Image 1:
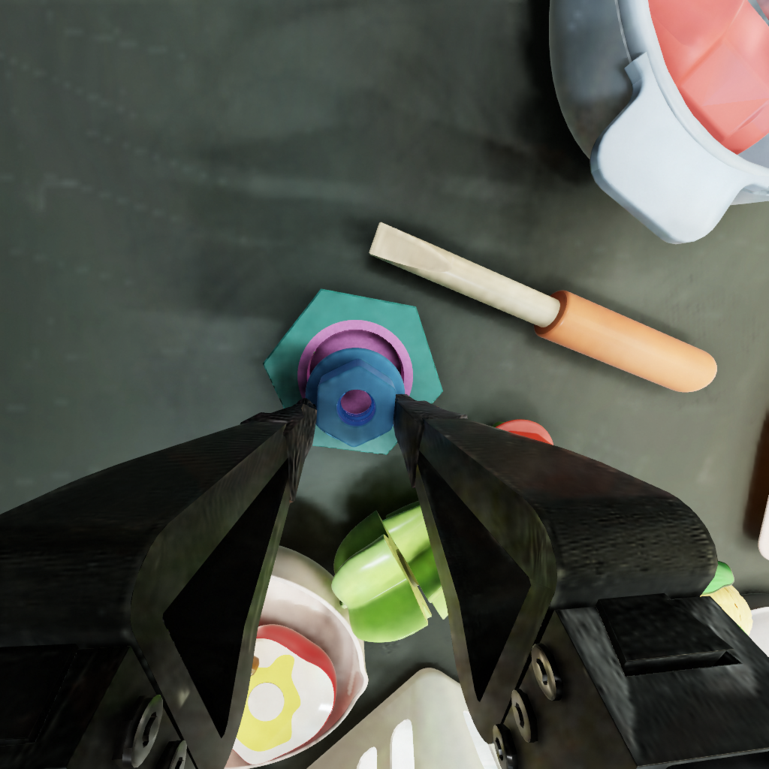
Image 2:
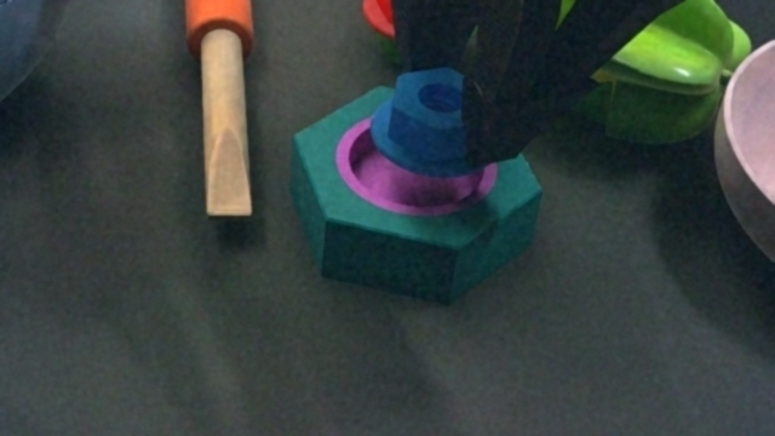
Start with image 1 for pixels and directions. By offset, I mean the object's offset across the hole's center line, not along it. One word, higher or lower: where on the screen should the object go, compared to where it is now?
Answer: higher
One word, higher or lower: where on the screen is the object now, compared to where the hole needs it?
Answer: lower
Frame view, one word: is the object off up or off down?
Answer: down
